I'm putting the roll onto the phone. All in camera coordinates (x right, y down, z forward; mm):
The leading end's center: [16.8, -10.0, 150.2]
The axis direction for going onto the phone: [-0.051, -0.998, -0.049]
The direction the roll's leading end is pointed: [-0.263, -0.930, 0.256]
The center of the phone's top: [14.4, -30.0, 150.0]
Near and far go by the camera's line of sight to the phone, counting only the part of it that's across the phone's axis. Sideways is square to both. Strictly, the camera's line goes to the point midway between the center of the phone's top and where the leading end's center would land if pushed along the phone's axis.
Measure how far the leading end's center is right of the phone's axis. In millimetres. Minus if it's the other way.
1.5
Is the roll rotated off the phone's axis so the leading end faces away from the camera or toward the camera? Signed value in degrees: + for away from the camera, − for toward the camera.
16.6
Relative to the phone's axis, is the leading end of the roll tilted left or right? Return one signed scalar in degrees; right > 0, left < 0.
-14.3
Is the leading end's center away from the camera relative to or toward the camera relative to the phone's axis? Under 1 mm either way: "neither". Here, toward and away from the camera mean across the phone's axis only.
neither
